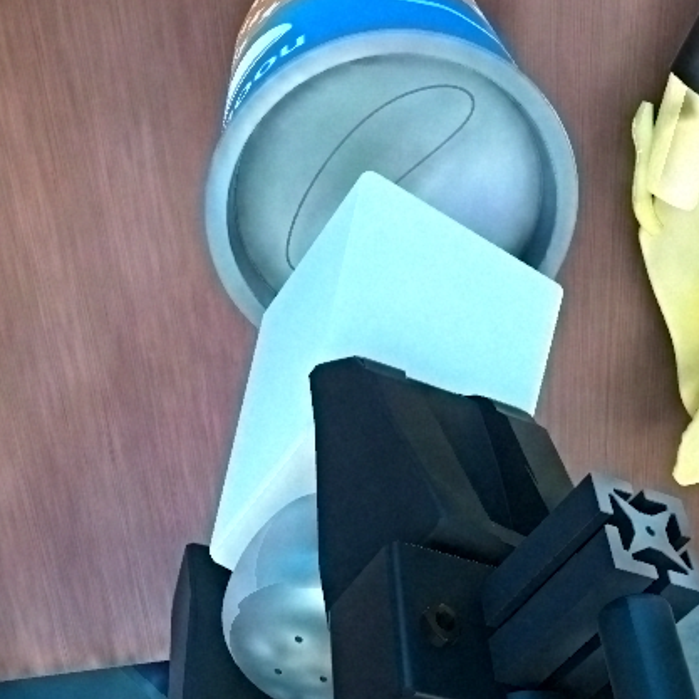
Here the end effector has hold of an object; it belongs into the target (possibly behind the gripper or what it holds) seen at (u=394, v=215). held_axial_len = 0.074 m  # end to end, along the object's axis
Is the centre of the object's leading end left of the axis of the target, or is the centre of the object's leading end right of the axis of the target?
Left
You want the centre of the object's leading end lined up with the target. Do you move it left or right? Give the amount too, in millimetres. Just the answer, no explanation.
1.0 mm right
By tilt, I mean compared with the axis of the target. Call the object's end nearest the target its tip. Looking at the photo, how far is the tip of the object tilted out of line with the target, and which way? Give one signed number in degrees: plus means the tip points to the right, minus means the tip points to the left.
16°
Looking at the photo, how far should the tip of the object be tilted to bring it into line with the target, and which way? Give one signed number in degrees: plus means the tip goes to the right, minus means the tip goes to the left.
-16°
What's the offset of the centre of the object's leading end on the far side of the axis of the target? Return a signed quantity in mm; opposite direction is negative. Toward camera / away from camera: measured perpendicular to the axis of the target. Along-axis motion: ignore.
3.3
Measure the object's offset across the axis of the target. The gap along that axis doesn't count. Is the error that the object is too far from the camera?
Yes
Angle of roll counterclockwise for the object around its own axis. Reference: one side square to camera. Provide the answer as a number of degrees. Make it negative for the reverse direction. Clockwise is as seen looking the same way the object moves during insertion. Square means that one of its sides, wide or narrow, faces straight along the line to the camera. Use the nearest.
-21
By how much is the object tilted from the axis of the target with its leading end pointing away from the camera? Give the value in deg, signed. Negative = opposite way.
-3
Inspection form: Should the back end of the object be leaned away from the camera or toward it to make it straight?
The back end should be leaned 3° toward the camera.
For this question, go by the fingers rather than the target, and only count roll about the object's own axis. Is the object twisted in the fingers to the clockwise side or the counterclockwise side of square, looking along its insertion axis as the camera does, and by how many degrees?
the clockwise side, 2 degrees
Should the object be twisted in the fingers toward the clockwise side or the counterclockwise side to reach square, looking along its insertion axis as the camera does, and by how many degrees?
the counterclockwise side, 2 degrees
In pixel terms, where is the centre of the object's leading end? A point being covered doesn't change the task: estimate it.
(410, 300)
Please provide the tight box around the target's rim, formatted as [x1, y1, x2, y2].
[229, 55, 556, 355]
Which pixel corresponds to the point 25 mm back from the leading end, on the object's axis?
(386, 399)
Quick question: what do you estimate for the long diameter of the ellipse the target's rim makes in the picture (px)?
330
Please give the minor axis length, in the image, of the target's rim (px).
298
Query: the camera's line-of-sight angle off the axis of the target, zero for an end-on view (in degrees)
26
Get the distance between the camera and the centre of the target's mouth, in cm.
21.6 cm
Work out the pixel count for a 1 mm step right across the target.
5.7
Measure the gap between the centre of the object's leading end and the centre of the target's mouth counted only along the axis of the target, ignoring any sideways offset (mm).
24.9
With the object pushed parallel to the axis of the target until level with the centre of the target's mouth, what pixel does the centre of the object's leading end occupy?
(393, 233)
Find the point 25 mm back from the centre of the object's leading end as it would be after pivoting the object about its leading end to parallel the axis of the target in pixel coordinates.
(431, 384)
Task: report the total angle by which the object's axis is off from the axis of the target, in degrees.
16
